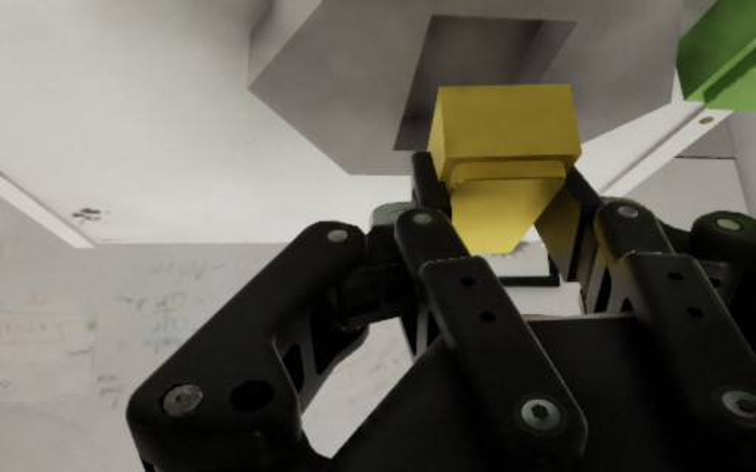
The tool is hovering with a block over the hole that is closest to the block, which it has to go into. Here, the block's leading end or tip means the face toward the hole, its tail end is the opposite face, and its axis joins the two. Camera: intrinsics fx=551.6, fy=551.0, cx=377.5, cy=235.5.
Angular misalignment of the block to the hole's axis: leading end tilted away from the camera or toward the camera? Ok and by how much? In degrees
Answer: Away, 0.7 degrees
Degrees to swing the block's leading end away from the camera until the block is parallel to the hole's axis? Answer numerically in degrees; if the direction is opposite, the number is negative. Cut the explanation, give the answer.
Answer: -0.7
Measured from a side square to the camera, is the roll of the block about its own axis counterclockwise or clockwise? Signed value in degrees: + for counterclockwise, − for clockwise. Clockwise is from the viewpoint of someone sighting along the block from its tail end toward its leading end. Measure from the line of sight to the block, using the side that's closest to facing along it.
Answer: -13.2
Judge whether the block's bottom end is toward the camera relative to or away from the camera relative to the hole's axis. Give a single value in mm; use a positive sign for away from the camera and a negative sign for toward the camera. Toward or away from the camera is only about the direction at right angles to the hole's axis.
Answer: 5.5
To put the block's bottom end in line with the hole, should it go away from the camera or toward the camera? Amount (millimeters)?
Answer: Toward, 5.5 mm
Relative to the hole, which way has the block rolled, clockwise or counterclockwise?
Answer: Counterclockwise
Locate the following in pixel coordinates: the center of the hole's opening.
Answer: (468, 98)
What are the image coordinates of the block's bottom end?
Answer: (480, 148)
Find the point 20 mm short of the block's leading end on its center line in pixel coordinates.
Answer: (487, 210)
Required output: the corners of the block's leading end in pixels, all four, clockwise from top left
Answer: (439, 86), (570, 83), (509, 191), (418, 193)
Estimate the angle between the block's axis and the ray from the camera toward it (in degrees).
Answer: 62.5 degrees
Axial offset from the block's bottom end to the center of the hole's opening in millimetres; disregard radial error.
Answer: 14.3 mm
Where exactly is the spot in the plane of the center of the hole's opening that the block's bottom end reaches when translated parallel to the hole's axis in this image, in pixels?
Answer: (476, 106)
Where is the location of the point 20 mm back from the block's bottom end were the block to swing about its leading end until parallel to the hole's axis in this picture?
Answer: (487, 211)
